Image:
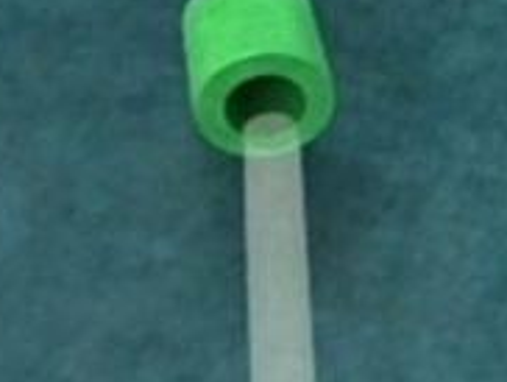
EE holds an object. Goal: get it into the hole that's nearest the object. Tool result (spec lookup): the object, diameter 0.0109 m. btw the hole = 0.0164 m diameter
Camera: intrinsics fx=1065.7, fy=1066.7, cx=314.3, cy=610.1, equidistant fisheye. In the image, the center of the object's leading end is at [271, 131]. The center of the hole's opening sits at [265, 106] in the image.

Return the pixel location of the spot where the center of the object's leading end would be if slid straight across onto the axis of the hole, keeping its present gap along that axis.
[267, 116]
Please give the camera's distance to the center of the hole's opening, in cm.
21.7 cm
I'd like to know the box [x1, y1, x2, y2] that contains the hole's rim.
[223, 74, 306, 137]
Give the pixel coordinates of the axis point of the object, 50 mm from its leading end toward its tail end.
[281, 342]
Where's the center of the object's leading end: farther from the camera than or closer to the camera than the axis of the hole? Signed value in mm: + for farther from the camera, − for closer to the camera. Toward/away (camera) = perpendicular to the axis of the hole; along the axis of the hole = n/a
4.4
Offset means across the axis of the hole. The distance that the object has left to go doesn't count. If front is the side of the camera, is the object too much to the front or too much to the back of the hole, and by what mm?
Too much to the back, 4.4 mm.
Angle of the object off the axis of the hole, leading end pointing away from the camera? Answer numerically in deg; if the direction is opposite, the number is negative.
-5
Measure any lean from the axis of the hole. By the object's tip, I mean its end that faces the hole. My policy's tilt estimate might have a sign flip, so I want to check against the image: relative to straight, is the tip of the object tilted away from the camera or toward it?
The tip is tilted toward the camera.
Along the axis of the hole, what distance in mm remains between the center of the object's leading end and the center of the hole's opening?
3.0 mm
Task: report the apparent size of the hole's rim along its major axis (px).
84 px
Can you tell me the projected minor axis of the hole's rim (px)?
62 px
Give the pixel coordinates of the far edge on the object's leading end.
[275, 149]
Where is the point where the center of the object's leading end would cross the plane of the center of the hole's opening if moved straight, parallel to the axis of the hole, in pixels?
[269, 122]
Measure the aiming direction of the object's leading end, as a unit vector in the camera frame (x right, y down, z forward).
[-0.05, -0.95, 0.29]
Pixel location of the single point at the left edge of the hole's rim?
[223, 115]
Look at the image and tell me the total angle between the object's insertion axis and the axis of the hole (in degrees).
8°
